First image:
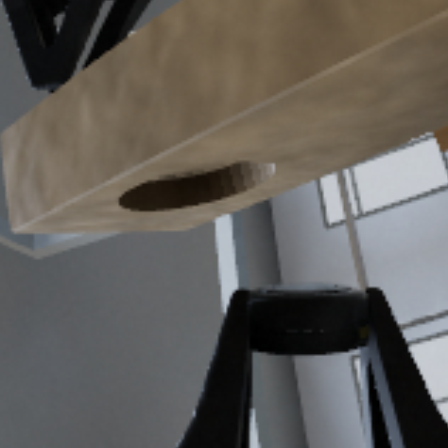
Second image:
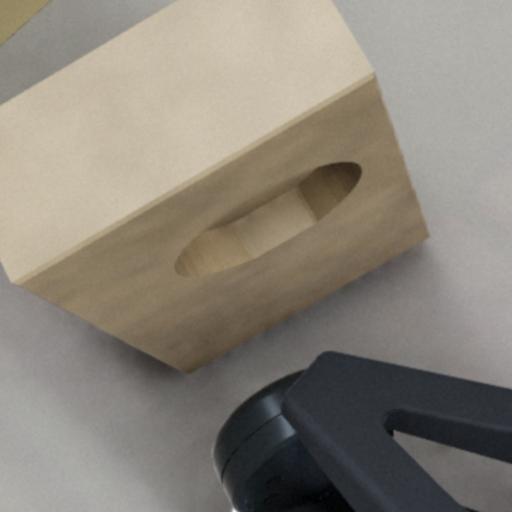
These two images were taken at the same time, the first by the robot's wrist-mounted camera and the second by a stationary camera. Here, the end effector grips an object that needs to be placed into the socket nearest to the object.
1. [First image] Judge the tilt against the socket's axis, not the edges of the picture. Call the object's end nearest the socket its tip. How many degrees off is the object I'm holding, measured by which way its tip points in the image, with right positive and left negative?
14°

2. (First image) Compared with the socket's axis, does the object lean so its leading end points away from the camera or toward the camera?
Toward

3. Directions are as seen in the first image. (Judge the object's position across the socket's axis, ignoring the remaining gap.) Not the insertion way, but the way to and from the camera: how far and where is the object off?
4.5 mm too far from the camera

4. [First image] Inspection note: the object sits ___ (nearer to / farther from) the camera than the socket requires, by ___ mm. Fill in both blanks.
Farther from, 4.5 mm
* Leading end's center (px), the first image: [304, 285]
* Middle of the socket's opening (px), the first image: [198, 188]
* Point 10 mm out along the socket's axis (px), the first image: [208, 232]
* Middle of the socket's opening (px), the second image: [269, 221]
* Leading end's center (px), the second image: [281, 406]
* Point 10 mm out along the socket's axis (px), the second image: [298, 273]
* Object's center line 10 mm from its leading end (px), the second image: [308, 455]
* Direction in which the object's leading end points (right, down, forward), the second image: [-0.42, -0.73, 0.53]
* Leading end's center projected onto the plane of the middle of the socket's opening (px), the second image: [209, 274]
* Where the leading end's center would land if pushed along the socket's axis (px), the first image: [274, 175]
